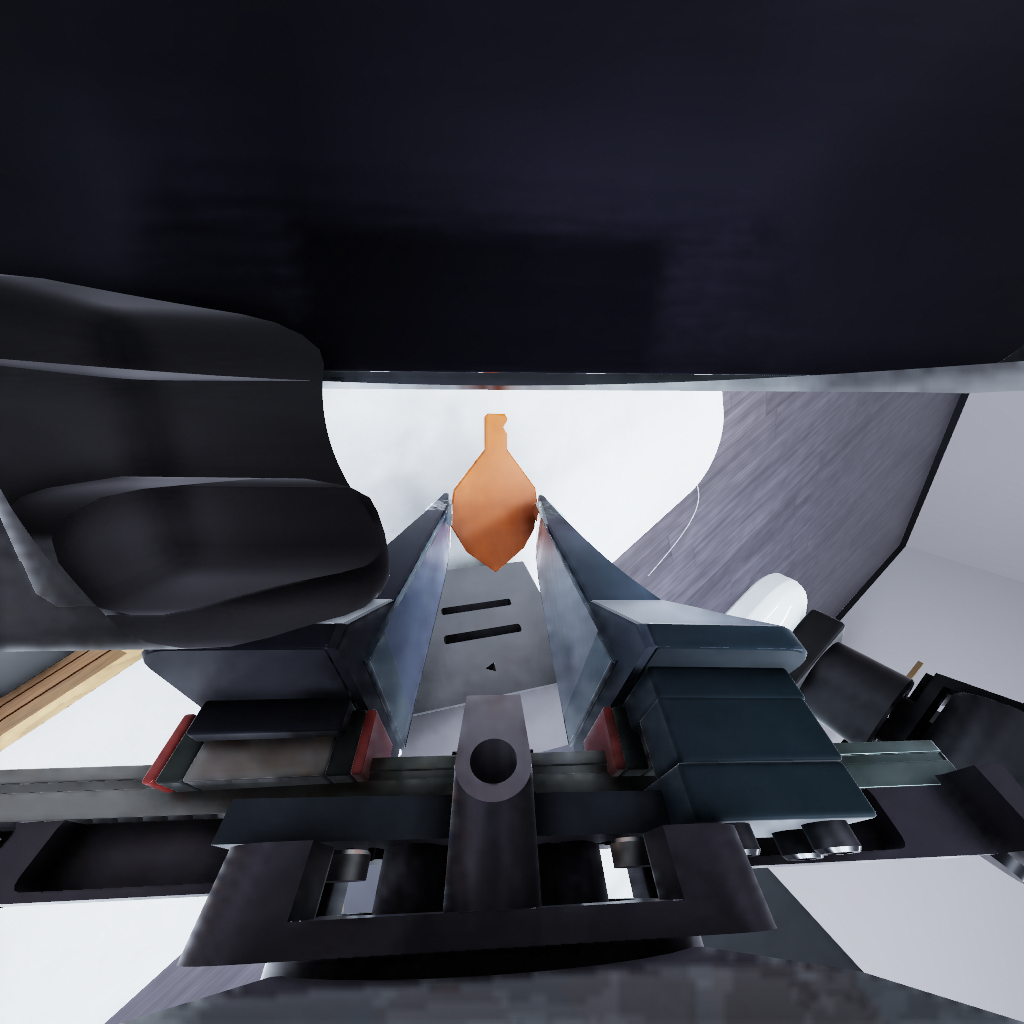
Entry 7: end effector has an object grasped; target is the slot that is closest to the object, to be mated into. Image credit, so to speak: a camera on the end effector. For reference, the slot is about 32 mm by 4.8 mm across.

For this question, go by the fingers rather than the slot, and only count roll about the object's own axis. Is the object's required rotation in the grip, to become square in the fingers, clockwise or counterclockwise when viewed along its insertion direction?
Clockwise
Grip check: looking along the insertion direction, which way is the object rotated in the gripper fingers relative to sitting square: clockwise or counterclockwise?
Counterclockwise
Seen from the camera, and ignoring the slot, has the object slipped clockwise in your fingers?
No
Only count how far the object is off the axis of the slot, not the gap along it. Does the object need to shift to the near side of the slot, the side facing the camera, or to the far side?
near
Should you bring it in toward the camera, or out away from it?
In toward the camera
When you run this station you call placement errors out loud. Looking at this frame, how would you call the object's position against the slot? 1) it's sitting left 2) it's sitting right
2
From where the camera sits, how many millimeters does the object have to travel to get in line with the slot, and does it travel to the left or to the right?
5 mm, to the left
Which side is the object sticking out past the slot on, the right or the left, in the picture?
right
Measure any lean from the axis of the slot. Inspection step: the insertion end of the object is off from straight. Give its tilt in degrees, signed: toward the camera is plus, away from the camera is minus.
12.3°
